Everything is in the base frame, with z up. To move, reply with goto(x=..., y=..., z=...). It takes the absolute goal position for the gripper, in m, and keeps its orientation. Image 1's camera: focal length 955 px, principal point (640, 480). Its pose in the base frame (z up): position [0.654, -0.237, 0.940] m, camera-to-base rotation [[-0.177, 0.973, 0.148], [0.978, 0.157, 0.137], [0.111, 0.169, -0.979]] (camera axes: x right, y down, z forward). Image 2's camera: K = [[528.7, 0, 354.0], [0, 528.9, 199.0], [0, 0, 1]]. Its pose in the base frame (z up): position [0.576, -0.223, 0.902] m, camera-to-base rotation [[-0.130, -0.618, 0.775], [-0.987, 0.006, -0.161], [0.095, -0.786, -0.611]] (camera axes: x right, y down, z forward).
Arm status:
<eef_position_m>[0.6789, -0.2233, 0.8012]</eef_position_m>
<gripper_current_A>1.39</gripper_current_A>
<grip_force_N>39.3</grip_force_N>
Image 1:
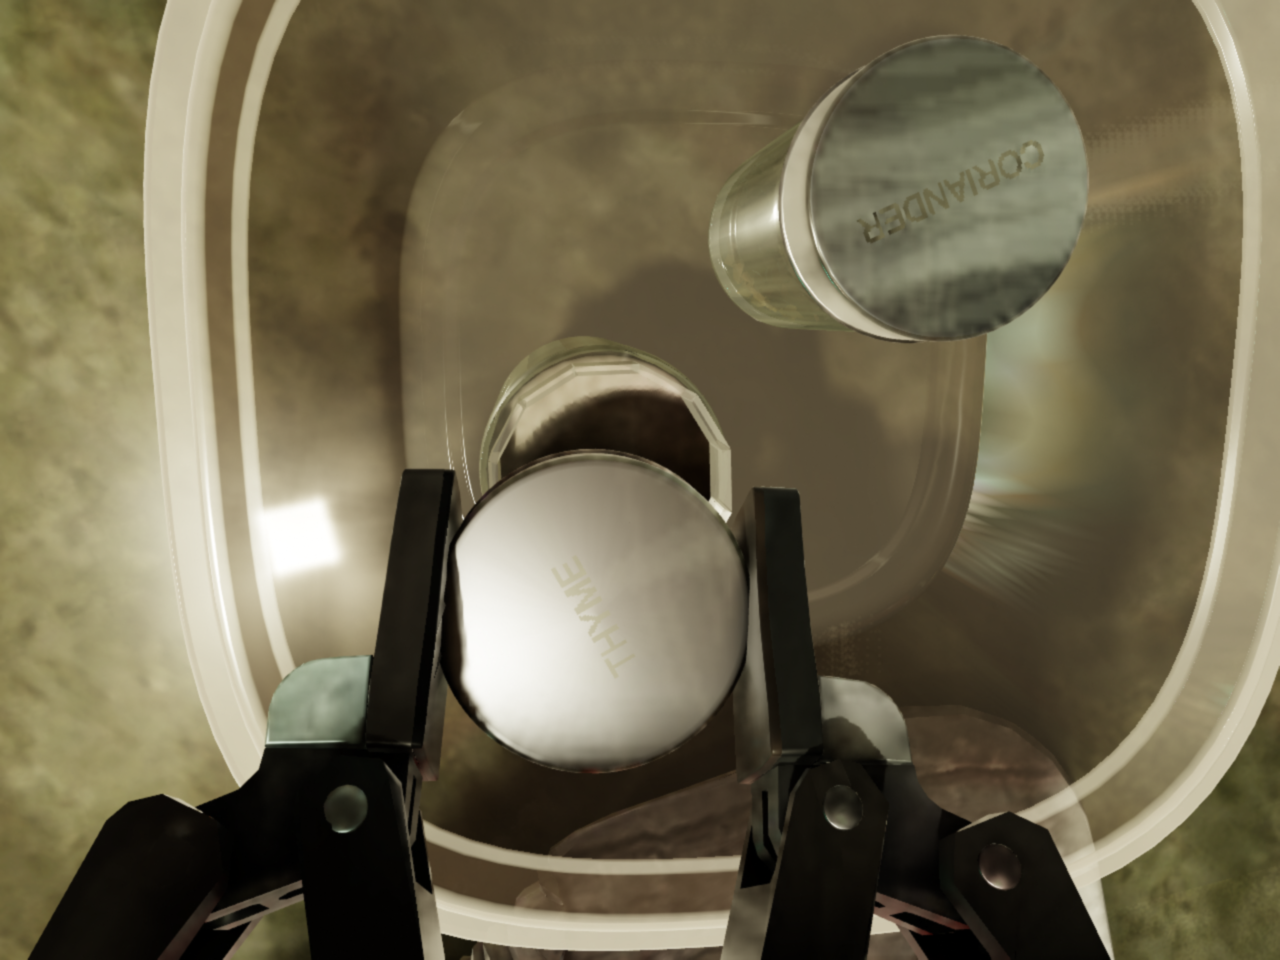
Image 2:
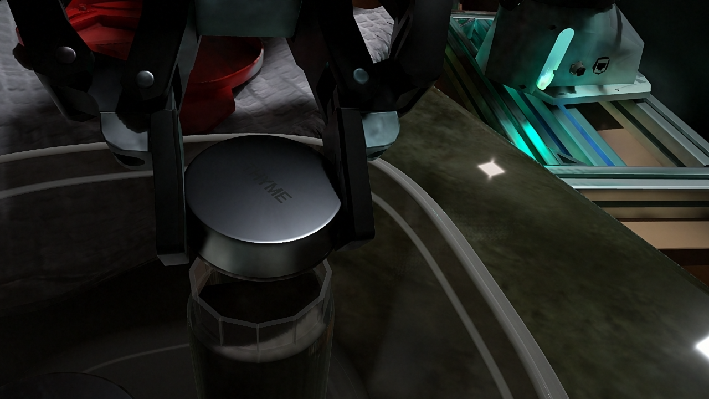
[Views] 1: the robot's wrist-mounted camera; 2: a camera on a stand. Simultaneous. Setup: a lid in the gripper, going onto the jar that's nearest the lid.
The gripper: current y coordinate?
-0.2233
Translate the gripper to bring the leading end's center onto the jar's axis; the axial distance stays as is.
goto(x=0.6626, y=-0.2229, z=0.8012)
